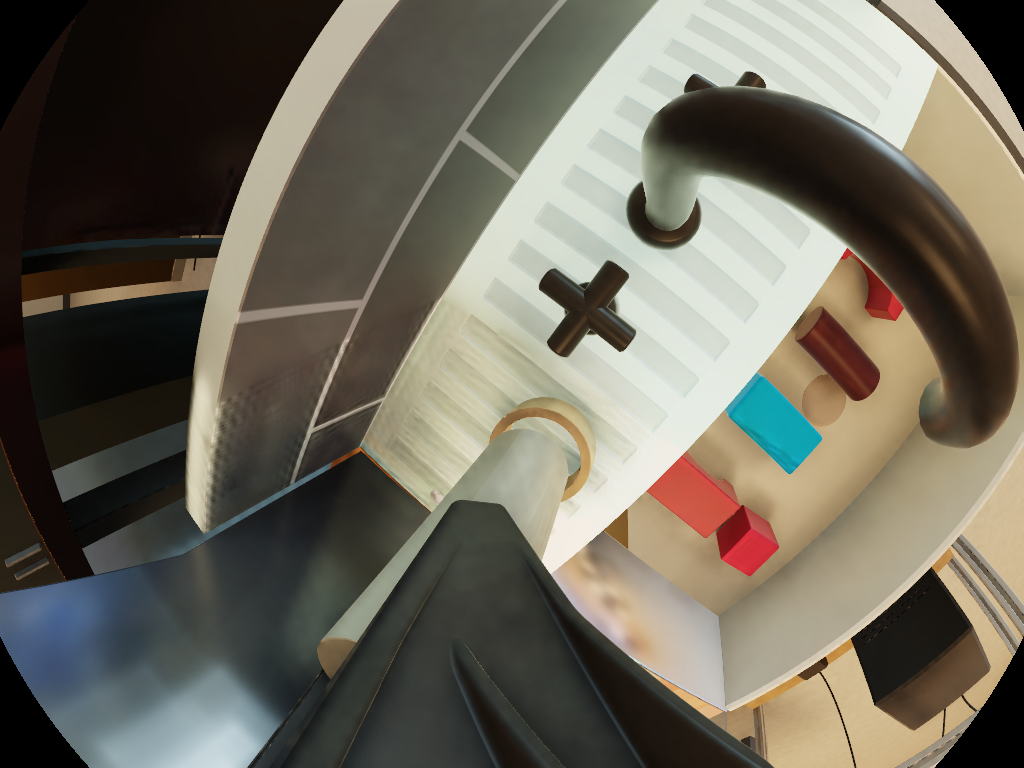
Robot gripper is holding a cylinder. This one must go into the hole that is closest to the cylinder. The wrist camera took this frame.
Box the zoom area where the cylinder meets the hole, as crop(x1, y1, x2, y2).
crop(470, 360, 650, 540)
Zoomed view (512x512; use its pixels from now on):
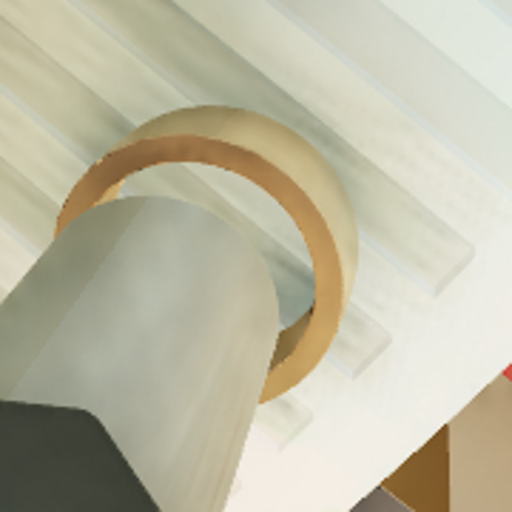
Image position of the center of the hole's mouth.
(192, 280)
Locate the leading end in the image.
(156, 309)
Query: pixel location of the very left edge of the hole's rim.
(76, 264)
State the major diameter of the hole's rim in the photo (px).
245
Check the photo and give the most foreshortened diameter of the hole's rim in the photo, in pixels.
215
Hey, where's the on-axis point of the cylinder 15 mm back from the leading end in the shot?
(123, 371)
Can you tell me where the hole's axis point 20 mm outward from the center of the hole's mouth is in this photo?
(146, 347)
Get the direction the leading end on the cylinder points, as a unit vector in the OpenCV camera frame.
[0.26, -0.24, 0.93]
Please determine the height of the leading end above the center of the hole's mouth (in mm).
17.4
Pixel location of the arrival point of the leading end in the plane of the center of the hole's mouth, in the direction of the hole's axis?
(196, 254)
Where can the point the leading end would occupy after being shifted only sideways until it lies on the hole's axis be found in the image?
(153, 337)
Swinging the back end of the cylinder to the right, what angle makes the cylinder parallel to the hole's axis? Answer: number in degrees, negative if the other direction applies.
-4
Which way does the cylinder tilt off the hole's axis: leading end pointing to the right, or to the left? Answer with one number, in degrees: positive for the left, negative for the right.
4
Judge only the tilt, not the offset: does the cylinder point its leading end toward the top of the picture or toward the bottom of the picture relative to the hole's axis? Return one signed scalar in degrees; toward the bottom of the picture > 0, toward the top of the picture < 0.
-1
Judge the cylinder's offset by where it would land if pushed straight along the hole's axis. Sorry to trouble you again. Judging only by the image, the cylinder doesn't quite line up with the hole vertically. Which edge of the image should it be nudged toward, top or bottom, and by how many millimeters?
Bottom, 3.8 mm
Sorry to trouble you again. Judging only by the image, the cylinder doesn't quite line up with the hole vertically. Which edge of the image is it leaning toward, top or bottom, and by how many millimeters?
Top, 3.8 mm
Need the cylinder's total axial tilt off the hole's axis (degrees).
4
